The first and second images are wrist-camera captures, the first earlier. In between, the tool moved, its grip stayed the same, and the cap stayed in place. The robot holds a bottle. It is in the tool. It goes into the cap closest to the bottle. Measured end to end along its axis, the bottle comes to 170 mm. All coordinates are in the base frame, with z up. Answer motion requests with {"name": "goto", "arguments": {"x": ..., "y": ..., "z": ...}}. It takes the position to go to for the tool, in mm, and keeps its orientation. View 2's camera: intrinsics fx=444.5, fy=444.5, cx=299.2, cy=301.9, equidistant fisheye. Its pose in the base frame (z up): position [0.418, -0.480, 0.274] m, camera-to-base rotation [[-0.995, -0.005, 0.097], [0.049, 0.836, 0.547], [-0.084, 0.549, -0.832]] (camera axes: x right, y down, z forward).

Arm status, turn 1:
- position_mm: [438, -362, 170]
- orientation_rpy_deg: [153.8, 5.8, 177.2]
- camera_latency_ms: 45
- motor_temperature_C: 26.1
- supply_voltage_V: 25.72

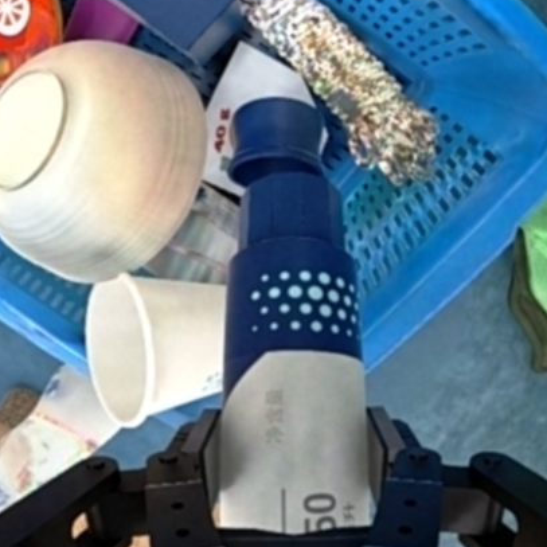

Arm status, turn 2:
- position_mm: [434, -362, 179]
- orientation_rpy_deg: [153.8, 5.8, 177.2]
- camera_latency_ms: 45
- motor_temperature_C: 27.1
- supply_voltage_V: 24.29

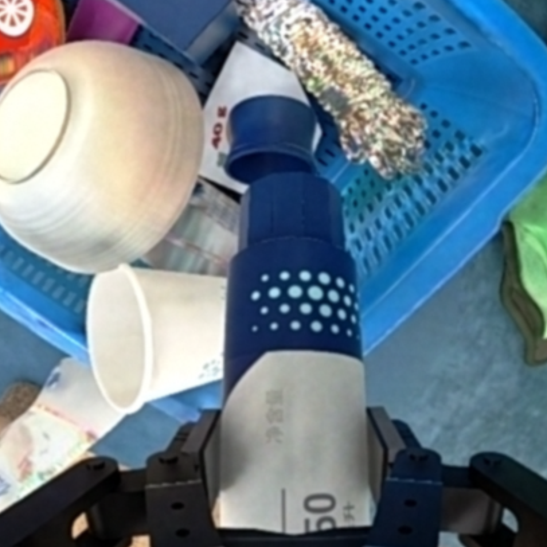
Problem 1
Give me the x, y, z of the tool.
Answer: [434, -362, 179]
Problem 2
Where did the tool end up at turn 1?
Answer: [438, -362, 170]
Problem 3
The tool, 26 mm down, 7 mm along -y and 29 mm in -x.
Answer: {"name": "goto", "arguments": {"x": 405, "y": -369, "z": 153}}
